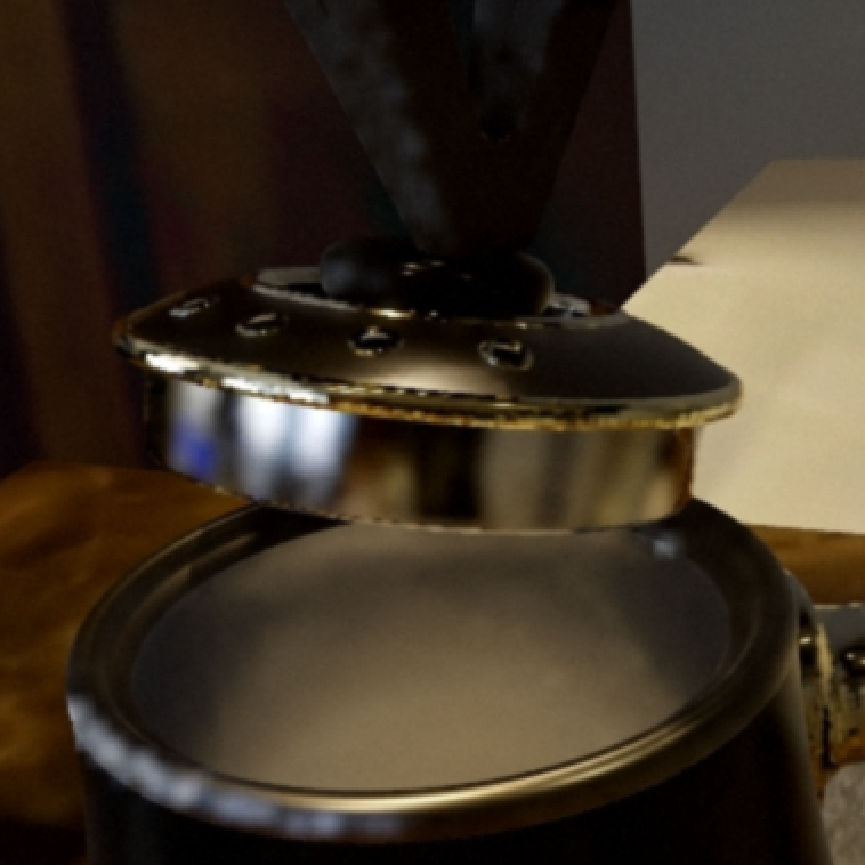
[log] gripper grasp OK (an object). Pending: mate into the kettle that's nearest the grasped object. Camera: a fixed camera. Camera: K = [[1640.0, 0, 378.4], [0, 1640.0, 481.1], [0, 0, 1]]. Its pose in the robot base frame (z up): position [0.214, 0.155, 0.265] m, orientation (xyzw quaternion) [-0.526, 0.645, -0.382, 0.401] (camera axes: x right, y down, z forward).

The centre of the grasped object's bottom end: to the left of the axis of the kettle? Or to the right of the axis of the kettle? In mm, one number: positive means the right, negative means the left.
+1.2
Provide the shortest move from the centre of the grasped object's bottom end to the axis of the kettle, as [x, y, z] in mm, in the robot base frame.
[-9.3, 2.1, 0.0]
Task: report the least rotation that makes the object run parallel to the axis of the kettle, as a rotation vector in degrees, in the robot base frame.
[-13, -9, 0]
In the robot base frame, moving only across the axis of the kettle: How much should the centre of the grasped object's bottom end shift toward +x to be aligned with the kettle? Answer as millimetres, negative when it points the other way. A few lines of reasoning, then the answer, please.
Move to the right ≈ -1.2 mm, along [-0.10, -1.00, 0.00]
Move away from the viewer ≈ -9.5 mm, along [1.00, -0.10, 0.00]
x: -1.2 × -0.1 + -9.5 × 1.0 = -9.4 mm
Final answer: -9.4
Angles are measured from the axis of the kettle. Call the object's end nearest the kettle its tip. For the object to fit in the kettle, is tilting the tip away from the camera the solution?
Yes
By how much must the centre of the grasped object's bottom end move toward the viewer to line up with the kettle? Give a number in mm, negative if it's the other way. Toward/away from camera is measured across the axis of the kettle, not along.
+9.5
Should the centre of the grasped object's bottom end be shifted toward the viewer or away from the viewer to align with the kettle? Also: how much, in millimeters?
toward, 9.5 mm
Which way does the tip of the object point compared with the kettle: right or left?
Left
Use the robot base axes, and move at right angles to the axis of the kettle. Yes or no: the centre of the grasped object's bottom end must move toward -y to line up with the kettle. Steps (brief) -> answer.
Move to the right ≈ -1.2 mm, along [-0.10, -1.00, 0.00]
Move away from the viewer ≈ -9.5 mm, along [1.00, -0.10, 0.00]
y: -1.2 × -1.0 + -9.5 × -0.1 = 2.2 mm
Final answer: no
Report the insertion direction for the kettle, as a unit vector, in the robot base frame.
[0.00, 0.00, -1.00]
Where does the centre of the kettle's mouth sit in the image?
(423, 598)
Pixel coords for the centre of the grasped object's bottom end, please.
(417, 464)
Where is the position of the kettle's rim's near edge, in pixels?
(444, 783)
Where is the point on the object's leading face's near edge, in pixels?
(438, 532)
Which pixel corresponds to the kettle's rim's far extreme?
(409, 471)
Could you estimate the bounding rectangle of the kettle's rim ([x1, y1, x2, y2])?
[95, 467, 765, 787]
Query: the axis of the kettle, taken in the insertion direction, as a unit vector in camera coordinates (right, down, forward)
[0.12, 0.92, 0.39]
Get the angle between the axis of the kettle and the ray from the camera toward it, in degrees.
63°
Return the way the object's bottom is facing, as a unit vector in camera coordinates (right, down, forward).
[-0.09, 0.97, 0.21]
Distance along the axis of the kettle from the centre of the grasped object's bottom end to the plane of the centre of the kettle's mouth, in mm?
14.4 mm
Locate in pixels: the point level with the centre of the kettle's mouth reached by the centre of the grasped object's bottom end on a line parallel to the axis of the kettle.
(428, 564)
